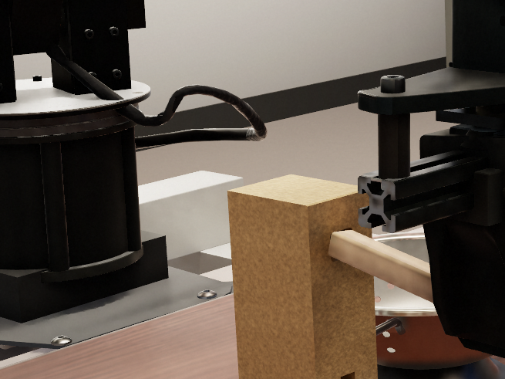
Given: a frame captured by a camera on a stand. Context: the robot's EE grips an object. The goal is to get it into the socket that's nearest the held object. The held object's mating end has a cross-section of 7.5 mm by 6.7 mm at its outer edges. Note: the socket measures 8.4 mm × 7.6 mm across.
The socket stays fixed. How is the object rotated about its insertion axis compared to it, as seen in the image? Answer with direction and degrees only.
clockwise 7 degrees
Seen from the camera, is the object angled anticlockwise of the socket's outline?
No
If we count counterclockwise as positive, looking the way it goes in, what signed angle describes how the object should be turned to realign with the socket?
7°
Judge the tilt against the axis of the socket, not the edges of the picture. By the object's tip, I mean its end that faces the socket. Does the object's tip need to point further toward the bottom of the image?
Yes
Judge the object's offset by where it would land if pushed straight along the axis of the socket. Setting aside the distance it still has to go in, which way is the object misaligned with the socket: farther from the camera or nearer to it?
Nearer
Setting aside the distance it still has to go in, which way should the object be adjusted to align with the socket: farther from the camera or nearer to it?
Farther
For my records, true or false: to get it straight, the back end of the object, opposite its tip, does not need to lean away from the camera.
True
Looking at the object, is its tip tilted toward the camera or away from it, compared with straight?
toward
